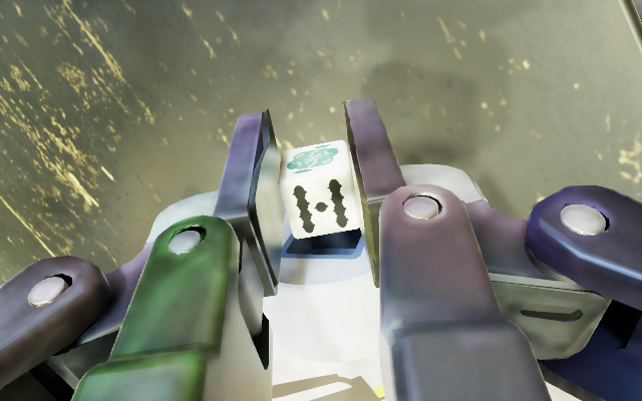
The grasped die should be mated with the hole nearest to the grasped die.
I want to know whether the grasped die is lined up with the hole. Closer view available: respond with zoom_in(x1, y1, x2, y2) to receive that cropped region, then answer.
zoom_in(240, 140, 410, 310)
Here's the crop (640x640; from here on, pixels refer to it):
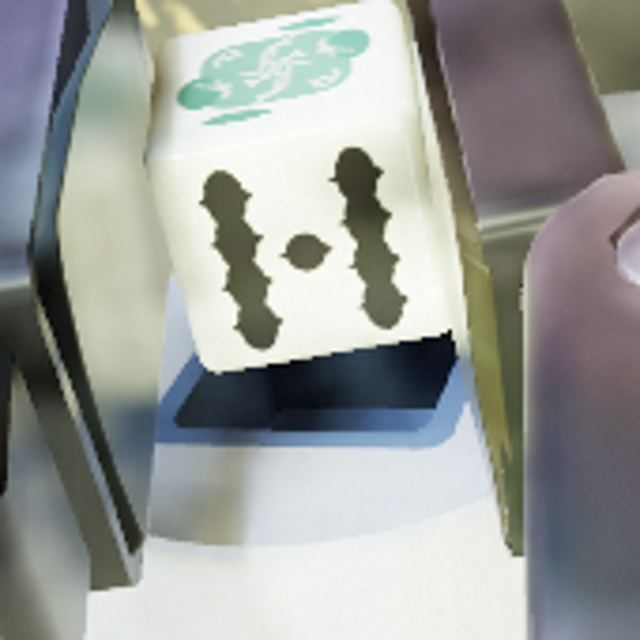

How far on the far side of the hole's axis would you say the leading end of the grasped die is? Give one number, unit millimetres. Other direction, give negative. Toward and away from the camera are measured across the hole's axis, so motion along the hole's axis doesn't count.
0

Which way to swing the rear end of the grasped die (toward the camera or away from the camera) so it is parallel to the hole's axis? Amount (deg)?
away, 7°

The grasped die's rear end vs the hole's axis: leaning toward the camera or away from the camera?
toward
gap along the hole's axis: 5 mm

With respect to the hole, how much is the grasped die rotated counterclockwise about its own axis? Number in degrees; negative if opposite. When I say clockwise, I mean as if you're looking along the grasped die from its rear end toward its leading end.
18

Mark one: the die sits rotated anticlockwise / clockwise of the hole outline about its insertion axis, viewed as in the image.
anticlockwise
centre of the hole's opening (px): (332, 357)
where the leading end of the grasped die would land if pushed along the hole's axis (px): (340, 357)
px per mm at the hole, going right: 15.2
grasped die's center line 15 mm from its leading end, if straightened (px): (282, 69)

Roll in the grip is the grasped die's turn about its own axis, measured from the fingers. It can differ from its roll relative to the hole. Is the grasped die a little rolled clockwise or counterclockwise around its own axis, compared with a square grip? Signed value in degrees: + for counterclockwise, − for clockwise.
1
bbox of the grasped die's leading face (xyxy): [202, 202, 462, 383]

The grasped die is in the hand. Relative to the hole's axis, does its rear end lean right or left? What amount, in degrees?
left, 1°
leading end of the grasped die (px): (326, 287)

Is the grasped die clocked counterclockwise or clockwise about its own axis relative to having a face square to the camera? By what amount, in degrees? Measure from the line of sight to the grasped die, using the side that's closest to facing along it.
clockwise, 4°
